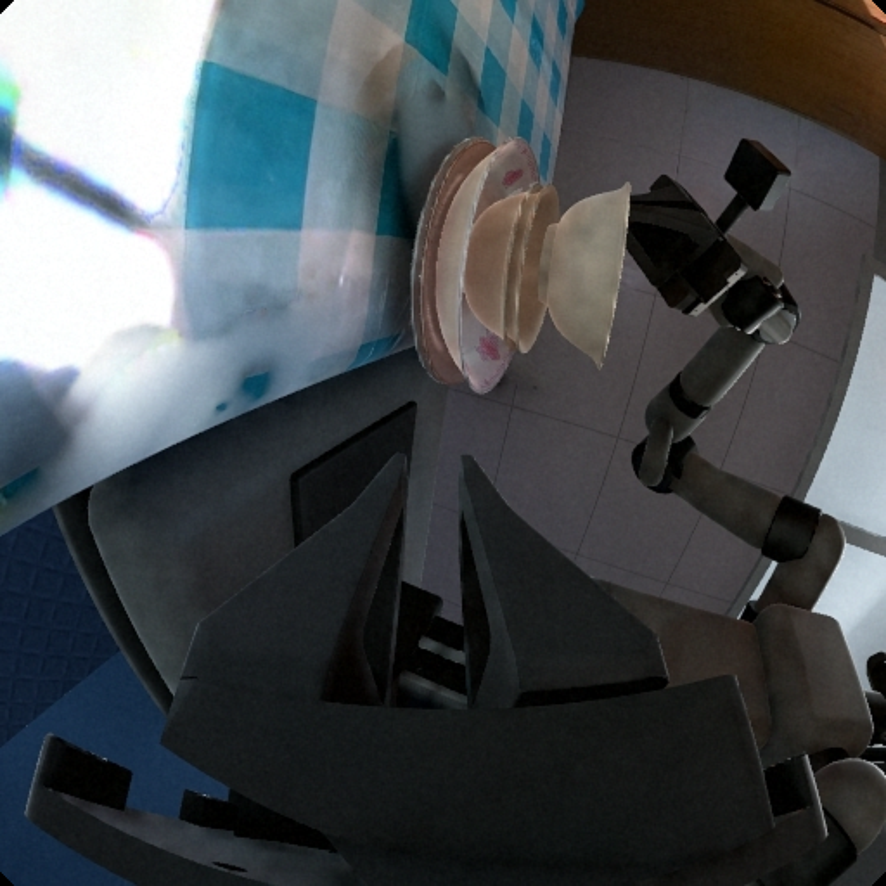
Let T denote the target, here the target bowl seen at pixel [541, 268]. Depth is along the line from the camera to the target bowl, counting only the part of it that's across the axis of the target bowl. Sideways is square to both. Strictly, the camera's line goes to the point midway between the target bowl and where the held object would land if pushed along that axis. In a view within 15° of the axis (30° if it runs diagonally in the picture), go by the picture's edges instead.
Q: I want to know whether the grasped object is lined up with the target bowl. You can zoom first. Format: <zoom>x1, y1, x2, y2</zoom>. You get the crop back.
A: <zoom>400, 40, 740, 380</zoom>
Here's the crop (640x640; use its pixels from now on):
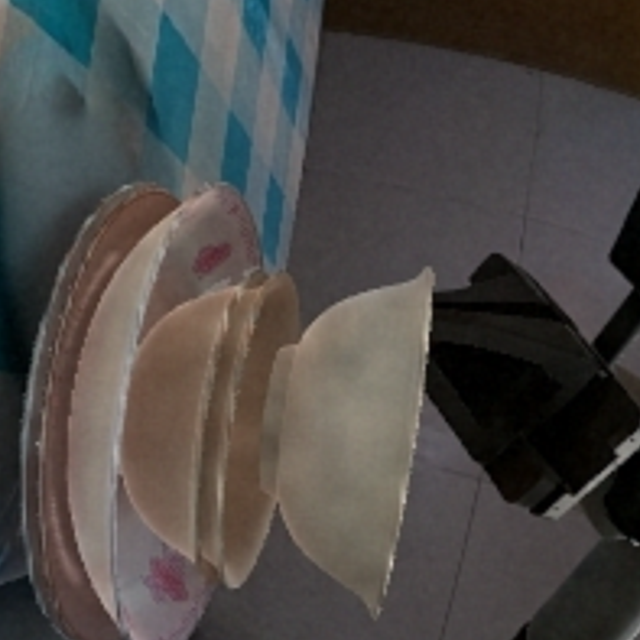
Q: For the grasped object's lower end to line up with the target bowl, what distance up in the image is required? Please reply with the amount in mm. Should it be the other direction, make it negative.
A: -3.9
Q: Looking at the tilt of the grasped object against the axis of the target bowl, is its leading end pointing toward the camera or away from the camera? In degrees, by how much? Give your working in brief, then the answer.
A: If it were straight, the grasped object would be seen about 80° from end-on
It's seen about 82° from end-on
Its tail end leans 82 - 80 = 2° away from the camera, so its leading end points toward the camera
Final answer: Toward, 2°
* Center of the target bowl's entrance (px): (265, 429)
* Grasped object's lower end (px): (273, 419)
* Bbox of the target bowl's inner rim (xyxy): [222, 281, 298, 574]
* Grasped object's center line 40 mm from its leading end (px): (396, 441)
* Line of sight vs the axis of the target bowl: 79°
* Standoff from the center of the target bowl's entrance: 6.2 mm
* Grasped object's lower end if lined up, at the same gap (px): (282, 432)
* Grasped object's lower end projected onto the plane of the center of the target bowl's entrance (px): (255, 415)
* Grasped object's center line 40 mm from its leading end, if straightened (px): (396, 446)
